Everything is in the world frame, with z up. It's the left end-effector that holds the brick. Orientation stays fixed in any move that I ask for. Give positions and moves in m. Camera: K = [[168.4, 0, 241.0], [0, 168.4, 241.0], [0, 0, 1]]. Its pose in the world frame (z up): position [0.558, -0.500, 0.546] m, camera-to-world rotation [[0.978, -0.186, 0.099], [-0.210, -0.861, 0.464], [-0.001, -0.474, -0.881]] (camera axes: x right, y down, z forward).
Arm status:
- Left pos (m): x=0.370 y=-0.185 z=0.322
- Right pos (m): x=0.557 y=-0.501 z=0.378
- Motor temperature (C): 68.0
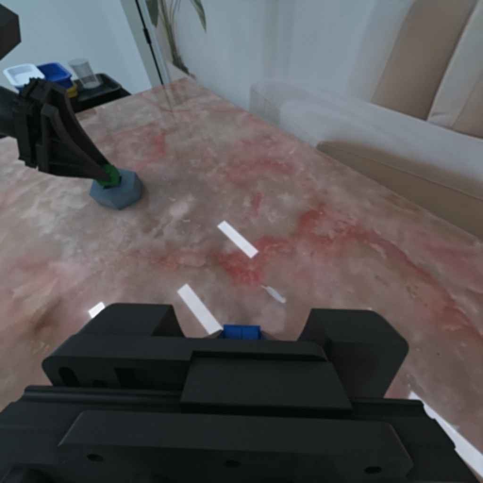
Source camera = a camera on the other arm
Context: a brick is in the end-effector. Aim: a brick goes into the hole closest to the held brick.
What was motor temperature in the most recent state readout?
68.0 C
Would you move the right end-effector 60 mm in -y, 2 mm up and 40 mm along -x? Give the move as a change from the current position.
x=-0.040 y=-0.060 z=0.002
